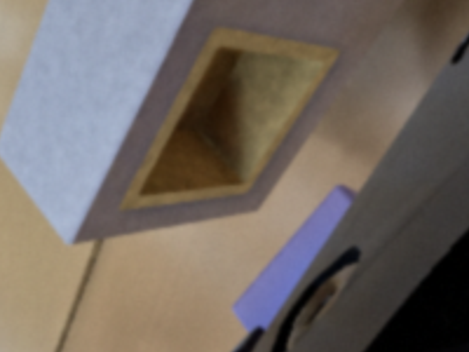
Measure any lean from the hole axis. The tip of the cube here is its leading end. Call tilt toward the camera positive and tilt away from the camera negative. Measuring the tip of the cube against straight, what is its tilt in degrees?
-11°

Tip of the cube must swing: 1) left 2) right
1

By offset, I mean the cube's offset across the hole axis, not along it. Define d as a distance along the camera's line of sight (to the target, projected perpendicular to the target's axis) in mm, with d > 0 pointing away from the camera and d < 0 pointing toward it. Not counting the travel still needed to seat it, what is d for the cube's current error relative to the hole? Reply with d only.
8.1

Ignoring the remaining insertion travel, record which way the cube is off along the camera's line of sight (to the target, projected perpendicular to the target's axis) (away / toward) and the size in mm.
Away, 8.1 mm

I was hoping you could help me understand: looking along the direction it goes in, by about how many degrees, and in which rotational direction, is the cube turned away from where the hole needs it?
13° clockwise

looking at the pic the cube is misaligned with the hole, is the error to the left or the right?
to the left

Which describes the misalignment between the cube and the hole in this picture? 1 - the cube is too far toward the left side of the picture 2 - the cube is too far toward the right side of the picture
1

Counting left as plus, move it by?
-3.7 mm
